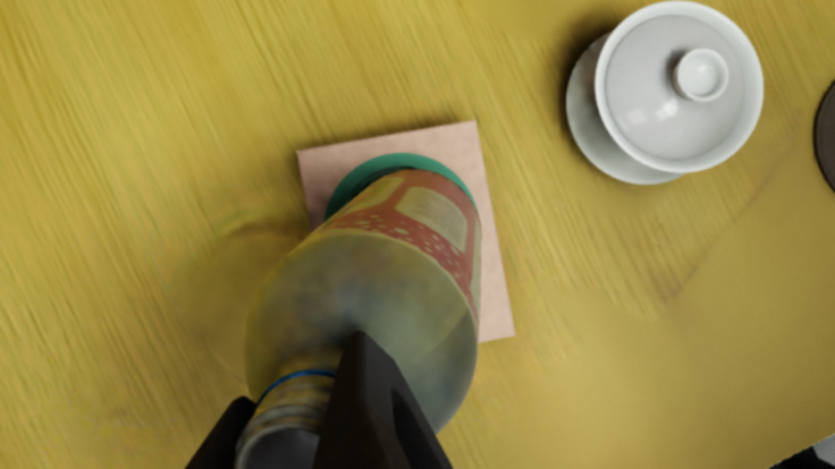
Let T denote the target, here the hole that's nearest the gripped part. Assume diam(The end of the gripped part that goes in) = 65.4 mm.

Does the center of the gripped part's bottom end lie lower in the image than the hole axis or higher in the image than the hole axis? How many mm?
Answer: lower, 2 mm
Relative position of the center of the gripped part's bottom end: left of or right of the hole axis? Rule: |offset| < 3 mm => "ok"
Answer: right
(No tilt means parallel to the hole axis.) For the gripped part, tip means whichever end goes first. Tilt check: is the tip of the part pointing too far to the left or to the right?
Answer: right
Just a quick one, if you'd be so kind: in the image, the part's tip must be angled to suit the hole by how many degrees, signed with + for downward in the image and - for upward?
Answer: +14°
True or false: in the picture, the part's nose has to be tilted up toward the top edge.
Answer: False
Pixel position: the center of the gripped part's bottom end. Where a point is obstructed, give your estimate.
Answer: [415, 234]
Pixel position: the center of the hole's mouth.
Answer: [402, 231]
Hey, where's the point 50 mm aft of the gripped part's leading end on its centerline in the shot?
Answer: [401, 263]
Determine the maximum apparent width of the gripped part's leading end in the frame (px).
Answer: 133 px
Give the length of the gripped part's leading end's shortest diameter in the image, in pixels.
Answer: 127 px
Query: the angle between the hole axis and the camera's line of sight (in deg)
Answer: 2 deg
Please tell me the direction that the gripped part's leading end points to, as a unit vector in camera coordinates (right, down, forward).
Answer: [0.10, -0.22, 0.97]
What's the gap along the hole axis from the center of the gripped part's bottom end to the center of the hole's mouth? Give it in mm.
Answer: Unclear when looking along the axis: roughly 9 to 43 mm. A side view would settle it.
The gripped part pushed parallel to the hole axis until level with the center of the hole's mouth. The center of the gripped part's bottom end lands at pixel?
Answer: [413, 234]
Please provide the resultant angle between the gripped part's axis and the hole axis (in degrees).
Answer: 17 deg
